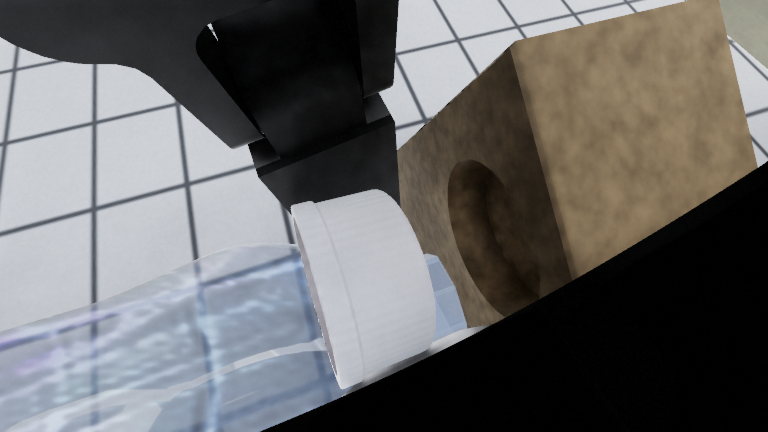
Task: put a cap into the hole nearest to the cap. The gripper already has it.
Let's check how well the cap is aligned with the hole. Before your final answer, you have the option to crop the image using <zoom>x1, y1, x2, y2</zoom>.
<zoom>220, 30, 620, 430</zoom>
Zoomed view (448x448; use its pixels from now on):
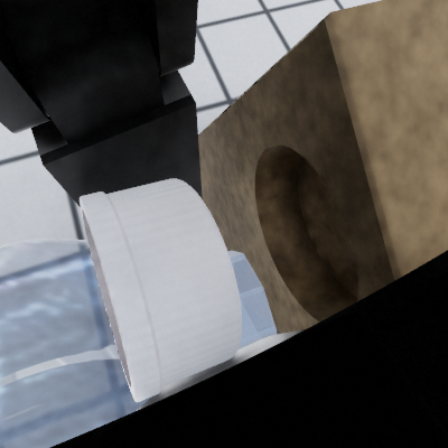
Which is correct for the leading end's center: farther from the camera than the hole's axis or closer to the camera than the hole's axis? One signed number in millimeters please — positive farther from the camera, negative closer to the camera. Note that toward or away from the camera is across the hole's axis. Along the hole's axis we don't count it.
2
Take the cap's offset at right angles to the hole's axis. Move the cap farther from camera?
No
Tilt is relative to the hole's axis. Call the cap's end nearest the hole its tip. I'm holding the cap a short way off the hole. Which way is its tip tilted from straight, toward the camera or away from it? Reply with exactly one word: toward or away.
away
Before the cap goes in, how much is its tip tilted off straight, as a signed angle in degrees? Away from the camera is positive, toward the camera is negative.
+8°
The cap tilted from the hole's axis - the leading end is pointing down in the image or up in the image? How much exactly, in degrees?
1° down
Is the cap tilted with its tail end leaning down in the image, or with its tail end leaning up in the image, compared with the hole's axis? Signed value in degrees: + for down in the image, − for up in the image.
-1
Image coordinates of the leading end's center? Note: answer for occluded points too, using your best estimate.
[200, 265]
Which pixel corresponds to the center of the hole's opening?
[295, 235]
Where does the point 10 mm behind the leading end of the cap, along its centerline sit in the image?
[144, 283]
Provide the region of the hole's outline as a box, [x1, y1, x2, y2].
[254, 145, 358, 326]
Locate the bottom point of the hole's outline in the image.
[330, 326]
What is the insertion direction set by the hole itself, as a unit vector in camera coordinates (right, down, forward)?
[0.94, -0.29, 0.16]
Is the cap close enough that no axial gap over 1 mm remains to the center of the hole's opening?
no
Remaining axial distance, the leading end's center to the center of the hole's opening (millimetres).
17 mm
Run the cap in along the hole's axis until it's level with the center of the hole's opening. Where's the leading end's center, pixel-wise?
[291, 235]
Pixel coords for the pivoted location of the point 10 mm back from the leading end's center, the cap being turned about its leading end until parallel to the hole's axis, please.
[143, 283]
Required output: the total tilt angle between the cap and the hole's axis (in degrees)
8
